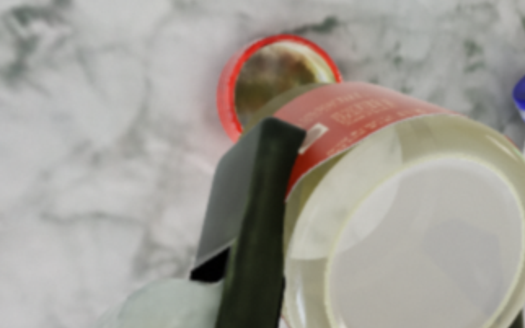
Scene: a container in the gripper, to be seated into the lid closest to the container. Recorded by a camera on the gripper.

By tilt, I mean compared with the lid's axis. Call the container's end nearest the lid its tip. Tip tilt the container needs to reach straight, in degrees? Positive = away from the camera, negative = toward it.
-6°

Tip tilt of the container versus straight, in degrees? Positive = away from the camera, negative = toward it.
+6°

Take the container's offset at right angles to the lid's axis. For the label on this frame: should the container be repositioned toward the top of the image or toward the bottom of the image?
Top

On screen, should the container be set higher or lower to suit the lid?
higher

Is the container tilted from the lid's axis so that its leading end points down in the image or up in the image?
up

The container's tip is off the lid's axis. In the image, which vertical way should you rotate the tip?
Down

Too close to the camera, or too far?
Too close.

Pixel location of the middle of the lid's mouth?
(291, 99)

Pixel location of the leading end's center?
(320, 174)

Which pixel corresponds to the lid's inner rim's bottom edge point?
(290, 159)

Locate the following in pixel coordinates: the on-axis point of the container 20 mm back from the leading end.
(357, 204)

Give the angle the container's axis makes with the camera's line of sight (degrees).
27

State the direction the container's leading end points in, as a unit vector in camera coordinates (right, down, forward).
[-0.43, -0.29, 0.86]

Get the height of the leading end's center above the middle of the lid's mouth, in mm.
70.5

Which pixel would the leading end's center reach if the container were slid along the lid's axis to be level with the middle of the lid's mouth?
(220, 158)
